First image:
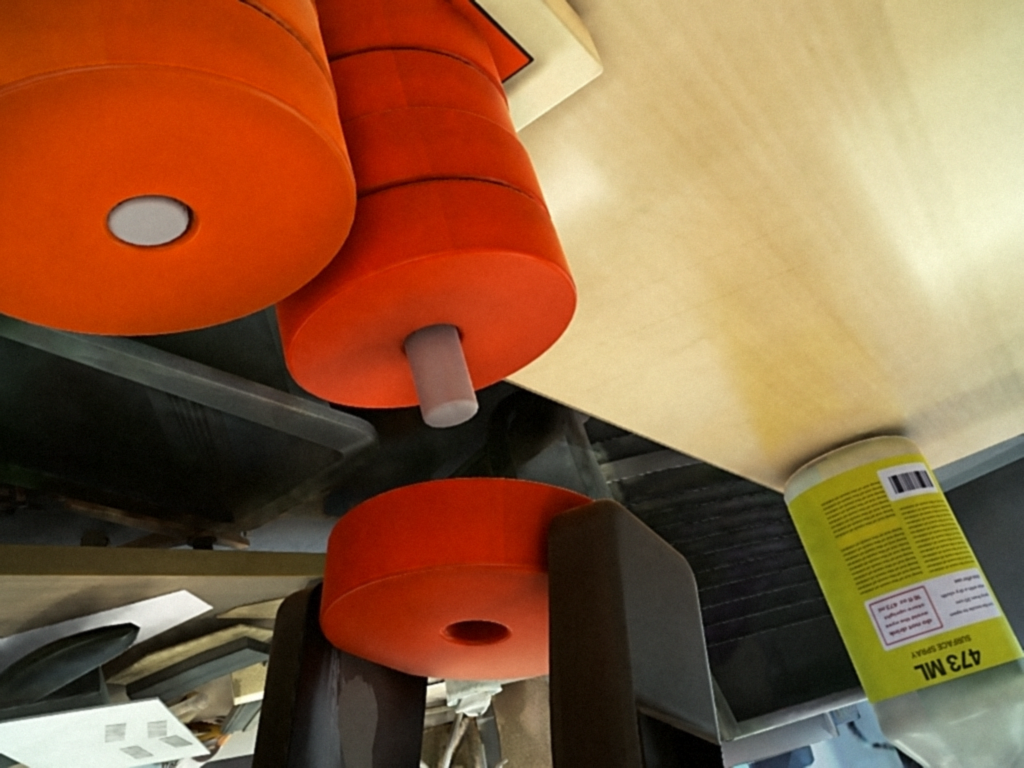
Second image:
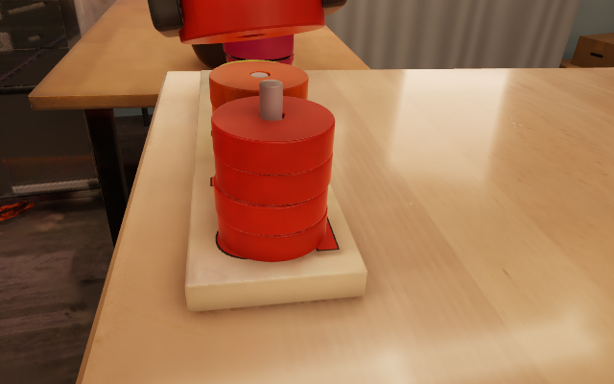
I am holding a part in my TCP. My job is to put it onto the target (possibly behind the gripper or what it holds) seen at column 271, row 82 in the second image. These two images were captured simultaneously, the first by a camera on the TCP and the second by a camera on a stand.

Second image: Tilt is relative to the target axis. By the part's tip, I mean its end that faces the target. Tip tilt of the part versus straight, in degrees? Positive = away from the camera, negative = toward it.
-16°

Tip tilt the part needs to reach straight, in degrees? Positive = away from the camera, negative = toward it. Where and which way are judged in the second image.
+16°

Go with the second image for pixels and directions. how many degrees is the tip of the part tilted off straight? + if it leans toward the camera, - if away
+16°

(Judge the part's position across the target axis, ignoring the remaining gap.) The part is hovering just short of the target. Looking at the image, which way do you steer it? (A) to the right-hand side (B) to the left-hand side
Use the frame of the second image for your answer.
A

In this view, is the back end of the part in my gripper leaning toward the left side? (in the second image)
Yes

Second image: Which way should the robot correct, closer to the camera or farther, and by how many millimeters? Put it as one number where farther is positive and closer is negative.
+7.4 mm

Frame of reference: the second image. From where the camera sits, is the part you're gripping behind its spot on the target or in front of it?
In front

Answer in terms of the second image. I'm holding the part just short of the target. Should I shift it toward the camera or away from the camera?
I should shift it away from the camera.
